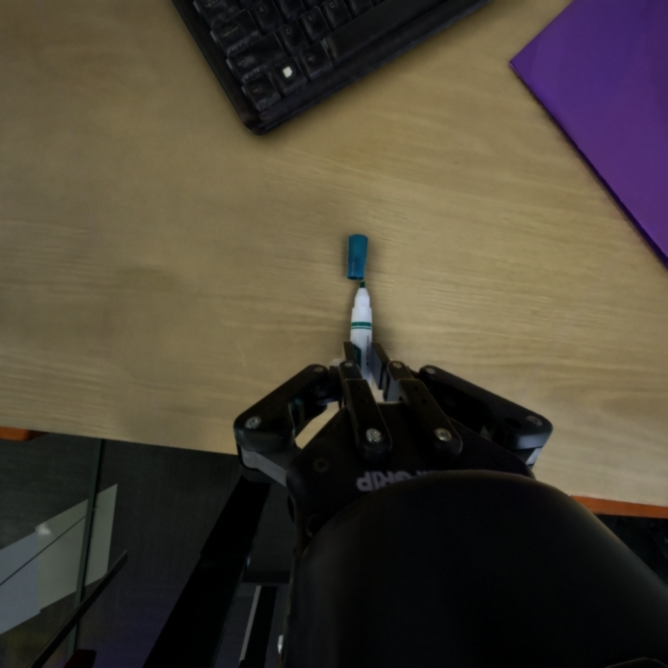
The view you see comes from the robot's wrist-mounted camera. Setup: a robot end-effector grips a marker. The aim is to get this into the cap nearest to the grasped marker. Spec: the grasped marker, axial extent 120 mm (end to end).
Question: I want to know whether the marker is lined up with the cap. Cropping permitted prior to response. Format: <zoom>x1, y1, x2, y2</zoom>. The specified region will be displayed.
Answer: <zoom>330, 250, 430, 350</zoom>
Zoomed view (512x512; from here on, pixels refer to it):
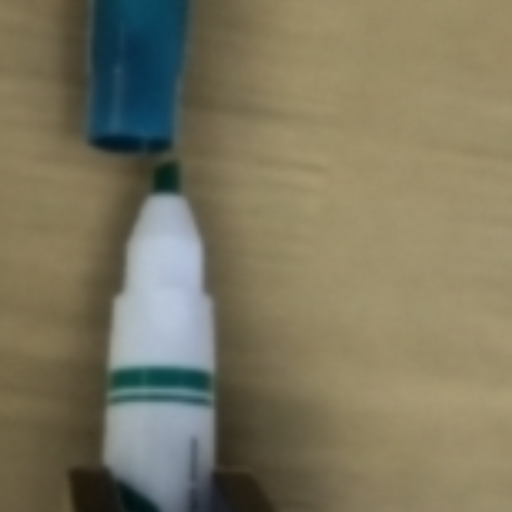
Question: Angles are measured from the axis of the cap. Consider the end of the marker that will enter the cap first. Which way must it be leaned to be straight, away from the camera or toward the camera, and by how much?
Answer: Toward the camera, 7°
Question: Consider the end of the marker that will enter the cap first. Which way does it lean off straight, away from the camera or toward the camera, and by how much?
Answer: Away from the camera, 7°
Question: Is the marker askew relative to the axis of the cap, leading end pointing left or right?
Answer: left
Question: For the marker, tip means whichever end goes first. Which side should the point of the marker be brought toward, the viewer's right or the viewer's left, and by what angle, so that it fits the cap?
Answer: The viewer's right, 2°
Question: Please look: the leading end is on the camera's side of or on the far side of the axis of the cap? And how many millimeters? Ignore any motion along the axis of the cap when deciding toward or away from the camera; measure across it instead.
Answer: Can't tell exactly from this view: somewhere between 1 mm to the far side and 11 mm to the far side. A closer look or another angle would help.
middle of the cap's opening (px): (130, 144)
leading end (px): (169, 158)
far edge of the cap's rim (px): (130, 154)
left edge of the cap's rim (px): (90, 143)
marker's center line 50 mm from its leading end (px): (161, 454)
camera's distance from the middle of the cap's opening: 18.2 cm
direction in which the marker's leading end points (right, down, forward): [0.04, -0.99, 0.10]
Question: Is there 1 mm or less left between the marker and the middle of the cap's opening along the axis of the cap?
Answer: yes
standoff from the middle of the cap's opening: 1 mm
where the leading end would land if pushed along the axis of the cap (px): (169, 152)
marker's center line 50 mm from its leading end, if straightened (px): (151, 454)
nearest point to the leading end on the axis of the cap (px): (130, 150)
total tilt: 8 degrees
